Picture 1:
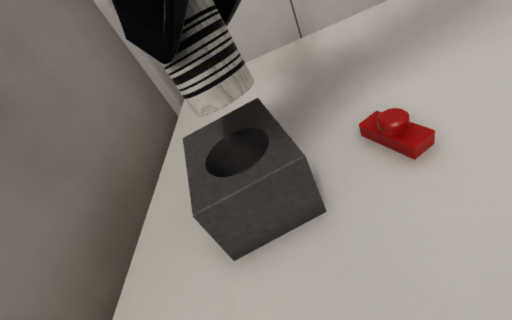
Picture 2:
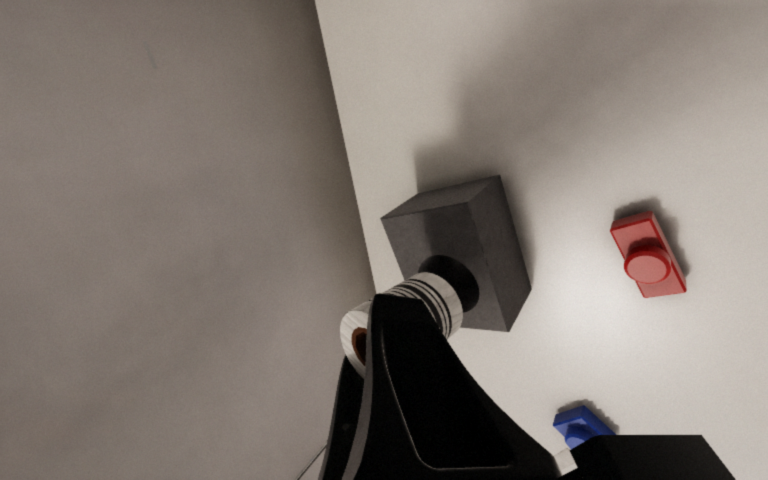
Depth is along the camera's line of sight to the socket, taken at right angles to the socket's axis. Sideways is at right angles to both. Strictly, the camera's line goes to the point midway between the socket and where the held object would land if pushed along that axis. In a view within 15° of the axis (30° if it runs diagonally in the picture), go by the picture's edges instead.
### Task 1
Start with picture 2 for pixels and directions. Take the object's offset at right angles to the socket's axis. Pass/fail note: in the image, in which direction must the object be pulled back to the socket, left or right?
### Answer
Left
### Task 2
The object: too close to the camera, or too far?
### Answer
Too close
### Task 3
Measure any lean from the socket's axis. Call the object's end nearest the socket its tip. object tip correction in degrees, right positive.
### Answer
-10
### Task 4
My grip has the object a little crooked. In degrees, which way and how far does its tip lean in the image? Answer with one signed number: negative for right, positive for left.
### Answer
-10°
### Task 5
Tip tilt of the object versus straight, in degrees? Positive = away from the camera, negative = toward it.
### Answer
+5°
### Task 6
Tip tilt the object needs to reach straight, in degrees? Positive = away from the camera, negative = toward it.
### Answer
-5°
